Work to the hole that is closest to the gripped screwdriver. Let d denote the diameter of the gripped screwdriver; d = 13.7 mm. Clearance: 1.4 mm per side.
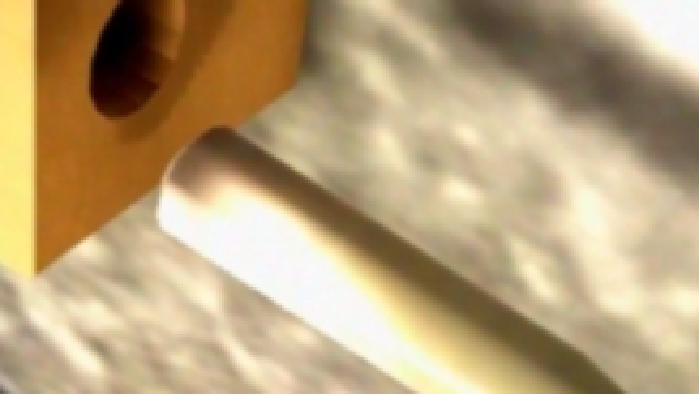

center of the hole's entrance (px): [138, 49]
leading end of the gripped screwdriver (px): [183, 170]
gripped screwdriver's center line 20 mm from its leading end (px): [328, 262]
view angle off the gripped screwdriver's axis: 66°
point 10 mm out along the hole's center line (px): [215, 91]
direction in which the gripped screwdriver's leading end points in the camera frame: [-0.84, -0.54, 0.07]
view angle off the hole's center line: 62°
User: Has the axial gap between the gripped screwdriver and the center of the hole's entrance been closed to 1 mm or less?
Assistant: no
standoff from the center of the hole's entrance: 8.4 mm
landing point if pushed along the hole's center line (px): [121, 136]
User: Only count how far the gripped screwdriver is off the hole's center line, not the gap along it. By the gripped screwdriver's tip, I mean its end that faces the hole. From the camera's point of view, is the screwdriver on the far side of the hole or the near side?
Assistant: The far side
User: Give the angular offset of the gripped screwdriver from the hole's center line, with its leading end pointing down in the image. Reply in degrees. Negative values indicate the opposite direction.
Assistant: -4
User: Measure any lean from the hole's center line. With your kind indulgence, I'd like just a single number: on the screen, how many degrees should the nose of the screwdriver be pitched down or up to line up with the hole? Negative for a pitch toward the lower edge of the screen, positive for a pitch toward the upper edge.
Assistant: -4°
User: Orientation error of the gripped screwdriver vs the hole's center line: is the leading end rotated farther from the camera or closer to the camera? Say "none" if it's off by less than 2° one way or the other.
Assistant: none
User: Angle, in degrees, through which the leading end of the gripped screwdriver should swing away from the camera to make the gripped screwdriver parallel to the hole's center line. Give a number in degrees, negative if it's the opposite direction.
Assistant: 0
